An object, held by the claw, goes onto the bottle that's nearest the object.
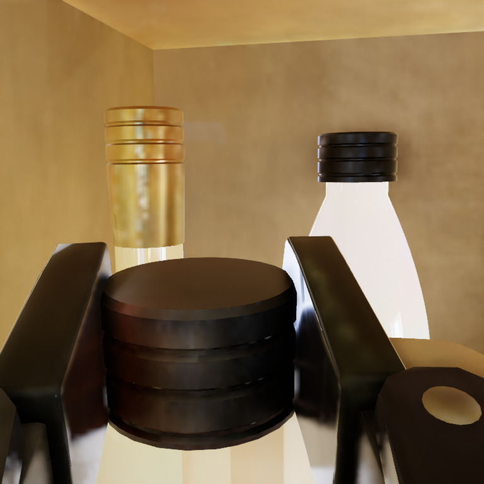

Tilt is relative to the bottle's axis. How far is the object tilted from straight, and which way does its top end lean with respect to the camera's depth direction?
4.1 degrees, top end toward the camera
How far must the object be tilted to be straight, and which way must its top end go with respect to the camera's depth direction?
4.1 degrees, top end away from the camera
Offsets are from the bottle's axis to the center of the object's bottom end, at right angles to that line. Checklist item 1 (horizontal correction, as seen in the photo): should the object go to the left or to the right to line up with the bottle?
Right
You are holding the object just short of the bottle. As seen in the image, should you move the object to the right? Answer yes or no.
Yes
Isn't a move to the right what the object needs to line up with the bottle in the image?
Yes
